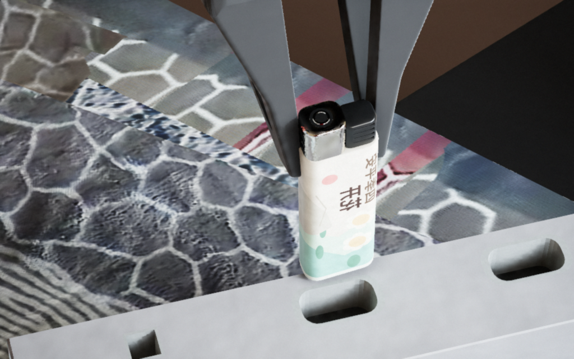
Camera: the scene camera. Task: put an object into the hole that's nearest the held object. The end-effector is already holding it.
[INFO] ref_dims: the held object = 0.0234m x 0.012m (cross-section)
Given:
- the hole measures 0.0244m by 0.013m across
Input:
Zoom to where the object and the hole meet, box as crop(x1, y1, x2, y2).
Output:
crop(190, 0, 540, 350)
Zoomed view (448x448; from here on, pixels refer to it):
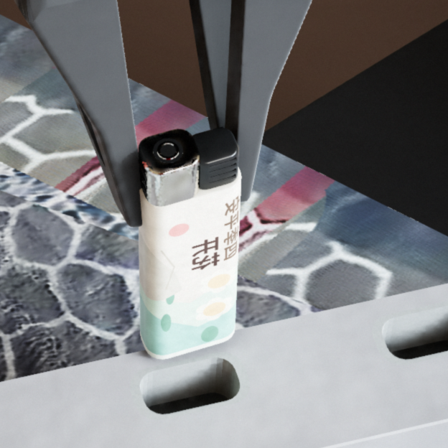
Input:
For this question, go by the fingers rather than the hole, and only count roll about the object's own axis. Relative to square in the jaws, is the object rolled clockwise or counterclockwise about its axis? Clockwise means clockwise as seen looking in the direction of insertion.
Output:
counterclockwise
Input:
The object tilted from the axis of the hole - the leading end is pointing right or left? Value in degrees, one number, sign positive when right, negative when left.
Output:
+2
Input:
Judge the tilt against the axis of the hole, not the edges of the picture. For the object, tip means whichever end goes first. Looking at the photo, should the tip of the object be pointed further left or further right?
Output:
It should be pointed further left.
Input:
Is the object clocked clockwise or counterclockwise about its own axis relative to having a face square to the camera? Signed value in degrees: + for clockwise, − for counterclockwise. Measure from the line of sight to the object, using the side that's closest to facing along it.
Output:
-20
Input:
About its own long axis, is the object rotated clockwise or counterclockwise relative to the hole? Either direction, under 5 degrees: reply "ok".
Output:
ok
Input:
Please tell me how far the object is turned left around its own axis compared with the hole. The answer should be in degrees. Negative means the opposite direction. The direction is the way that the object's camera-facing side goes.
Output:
-3
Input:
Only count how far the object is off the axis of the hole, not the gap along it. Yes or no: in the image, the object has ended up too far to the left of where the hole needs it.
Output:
Yes
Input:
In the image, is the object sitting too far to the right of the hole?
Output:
No
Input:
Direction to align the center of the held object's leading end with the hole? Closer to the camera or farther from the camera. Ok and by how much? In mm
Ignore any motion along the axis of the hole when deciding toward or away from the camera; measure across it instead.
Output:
14.5 mm closer
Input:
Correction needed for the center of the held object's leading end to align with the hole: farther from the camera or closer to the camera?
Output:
closer
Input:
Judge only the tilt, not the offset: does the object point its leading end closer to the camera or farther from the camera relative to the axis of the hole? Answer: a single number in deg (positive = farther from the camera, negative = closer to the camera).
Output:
+3
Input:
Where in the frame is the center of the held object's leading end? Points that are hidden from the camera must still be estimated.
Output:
(187, 332)
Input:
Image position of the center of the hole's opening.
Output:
(190, 385)
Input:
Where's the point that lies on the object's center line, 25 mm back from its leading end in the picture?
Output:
(188, 278)
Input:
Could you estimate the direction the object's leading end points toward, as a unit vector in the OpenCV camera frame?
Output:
[0.01, 0.55, 0.83]
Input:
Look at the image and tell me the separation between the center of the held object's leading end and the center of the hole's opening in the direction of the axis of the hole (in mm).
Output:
1.9
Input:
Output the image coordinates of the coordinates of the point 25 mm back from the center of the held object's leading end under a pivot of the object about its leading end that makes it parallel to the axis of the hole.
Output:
(192, 273)
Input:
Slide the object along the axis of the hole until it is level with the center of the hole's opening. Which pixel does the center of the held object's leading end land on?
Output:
(187, 336)
